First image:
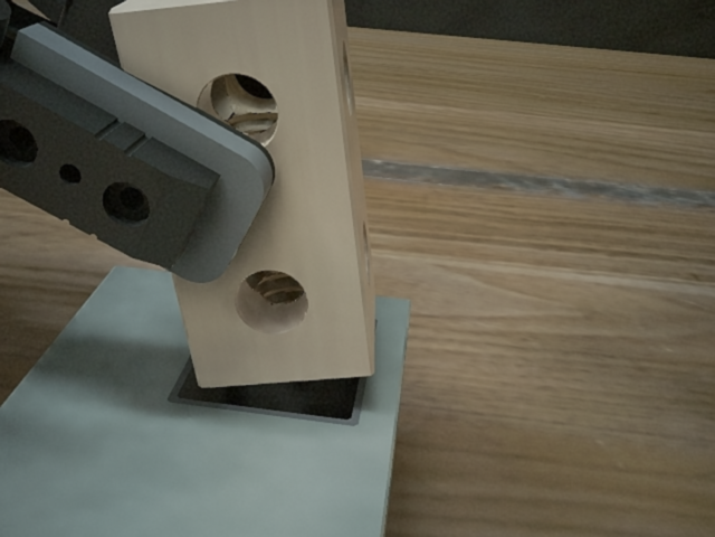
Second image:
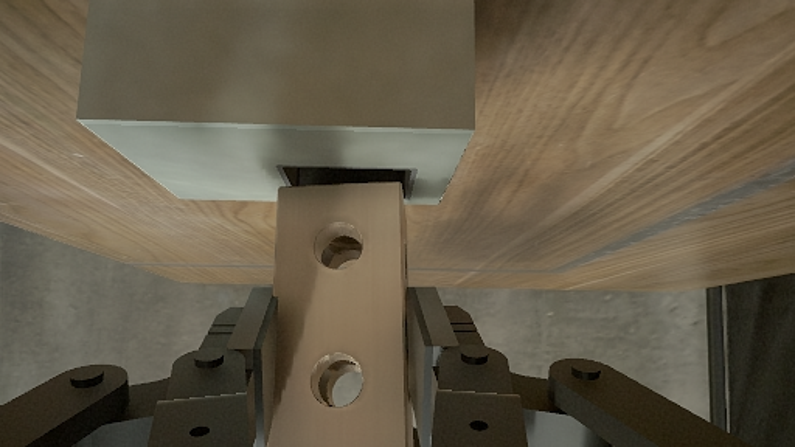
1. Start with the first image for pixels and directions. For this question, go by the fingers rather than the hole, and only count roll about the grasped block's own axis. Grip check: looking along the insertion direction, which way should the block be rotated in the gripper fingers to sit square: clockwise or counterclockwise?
Clockwise
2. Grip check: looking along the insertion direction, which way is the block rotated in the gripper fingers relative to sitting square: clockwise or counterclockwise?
Counterclockwise
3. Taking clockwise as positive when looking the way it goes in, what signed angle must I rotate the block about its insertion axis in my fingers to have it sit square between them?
8°
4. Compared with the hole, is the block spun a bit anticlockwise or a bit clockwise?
anticlockwise
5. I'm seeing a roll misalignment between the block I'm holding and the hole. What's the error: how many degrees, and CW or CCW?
6° CCW
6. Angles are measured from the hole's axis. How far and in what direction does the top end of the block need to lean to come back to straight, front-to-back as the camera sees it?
4° toward the camera
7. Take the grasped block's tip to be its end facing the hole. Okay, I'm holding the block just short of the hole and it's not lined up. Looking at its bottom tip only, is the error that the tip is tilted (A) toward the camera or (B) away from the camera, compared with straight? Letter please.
A
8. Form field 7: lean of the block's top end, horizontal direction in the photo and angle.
Left, 9°
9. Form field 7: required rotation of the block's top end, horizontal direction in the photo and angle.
Right, 9°
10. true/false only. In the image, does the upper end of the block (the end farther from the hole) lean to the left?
true
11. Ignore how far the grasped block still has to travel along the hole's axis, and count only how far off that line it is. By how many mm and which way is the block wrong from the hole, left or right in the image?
2 mm right
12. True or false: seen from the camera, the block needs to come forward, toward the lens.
False
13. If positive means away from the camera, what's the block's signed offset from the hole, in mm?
-1 mm
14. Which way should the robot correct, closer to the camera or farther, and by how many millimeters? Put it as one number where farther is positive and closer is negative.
+1 mm
